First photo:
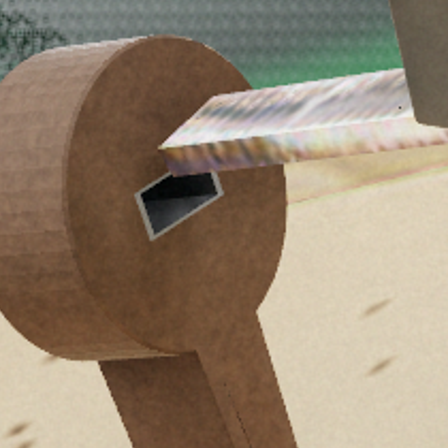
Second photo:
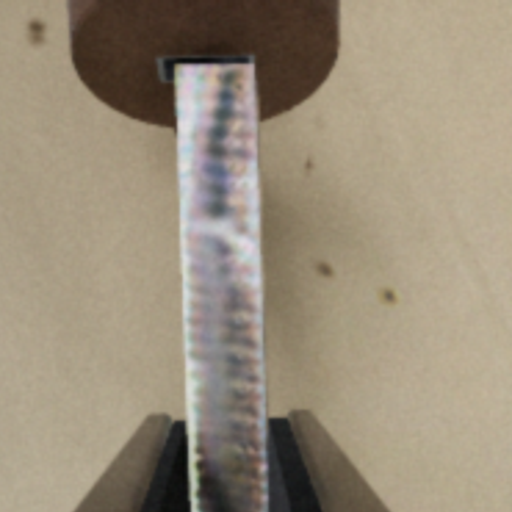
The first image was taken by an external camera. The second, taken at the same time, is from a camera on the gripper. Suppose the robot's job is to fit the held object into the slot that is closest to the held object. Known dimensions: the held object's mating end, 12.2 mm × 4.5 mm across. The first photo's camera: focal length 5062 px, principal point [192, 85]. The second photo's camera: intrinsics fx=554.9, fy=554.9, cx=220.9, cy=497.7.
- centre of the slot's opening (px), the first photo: [179, 194]
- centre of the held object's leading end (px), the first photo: [189, 136]
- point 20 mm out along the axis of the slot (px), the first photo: [289, 183]
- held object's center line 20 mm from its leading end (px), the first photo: [298, 122]
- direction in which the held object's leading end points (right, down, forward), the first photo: [-0.71, 0.10, 0.70]
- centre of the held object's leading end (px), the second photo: [217, 67]
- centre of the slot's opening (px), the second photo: [205, 68]
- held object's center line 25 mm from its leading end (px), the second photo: [221, 243]
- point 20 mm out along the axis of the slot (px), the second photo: [210, 201]
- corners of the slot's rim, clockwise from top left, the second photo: [162, 58], [248, 56], [246, 77], [165, 80]
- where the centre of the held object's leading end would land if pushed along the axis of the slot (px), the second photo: [216, 40]
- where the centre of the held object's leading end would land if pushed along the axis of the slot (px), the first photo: [169, 139]

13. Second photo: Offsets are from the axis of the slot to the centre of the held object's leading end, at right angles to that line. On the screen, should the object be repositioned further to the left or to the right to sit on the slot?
It should be repositioned further to the left.

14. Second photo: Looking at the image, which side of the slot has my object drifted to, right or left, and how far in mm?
Right, 2 mm

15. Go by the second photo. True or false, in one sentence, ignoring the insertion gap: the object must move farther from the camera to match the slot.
True, it must move farther from the camera.

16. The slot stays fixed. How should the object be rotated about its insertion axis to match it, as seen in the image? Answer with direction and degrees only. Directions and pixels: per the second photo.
clockwise 12 degrees

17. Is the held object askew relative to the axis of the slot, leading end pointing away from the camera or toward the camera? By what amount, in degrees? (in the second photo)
away, 1°
